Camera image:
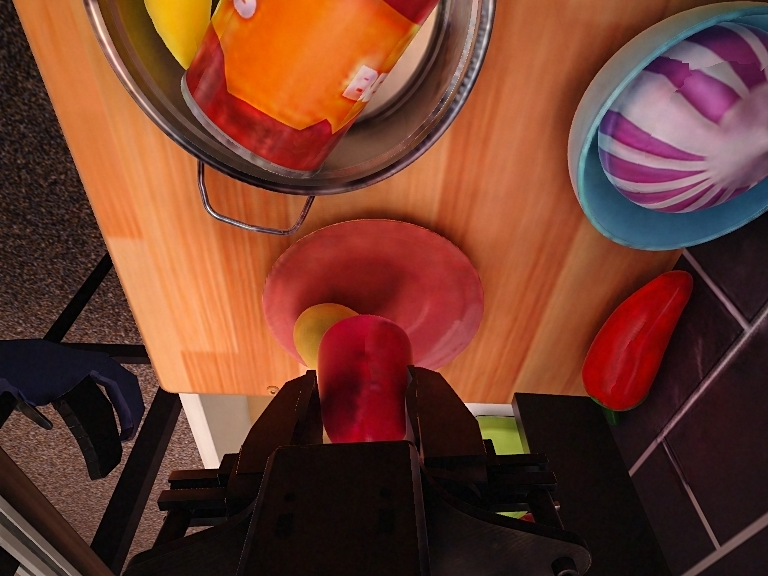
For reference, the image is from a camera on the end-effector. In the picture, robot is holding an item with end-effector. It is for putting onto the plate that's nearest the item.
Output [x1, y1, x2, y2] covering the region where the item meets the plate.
[160, 120, 590, 550]
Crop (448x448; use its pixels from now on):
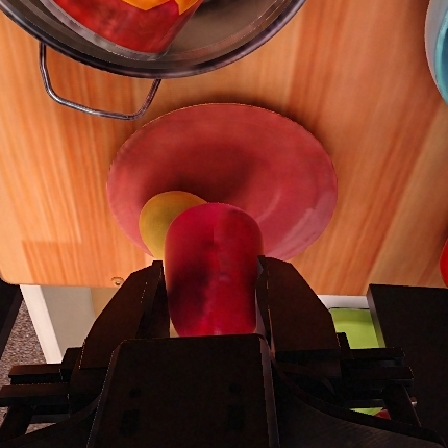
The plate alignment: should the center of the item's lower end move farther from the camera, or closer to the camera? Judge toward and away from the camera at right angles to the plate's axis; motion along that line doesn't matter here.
farther
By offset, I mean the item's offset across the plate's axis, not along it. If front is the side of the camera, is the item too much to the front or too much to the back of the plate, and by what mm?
Too much to the front, 4.4 mm.
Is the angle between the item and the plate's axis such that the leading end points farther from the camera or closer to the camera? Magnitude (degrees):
farther, 2°
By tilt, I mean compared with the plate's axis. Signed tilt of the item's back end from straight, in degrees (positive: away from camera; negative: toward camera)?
-2°
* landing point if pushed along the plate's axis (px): (217, 190)
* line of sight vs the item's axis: 47°
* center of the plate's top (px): (222, 198)
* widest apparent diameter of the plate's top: 200 px
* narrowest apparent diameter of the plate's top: 147 px
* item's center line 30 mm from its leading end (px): (216, 307)
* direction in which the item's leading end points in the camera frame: [-0.03, -0.63, 0.77]
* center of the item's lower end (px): (216, 241)
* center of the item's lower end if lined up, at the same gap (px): (222, 248)
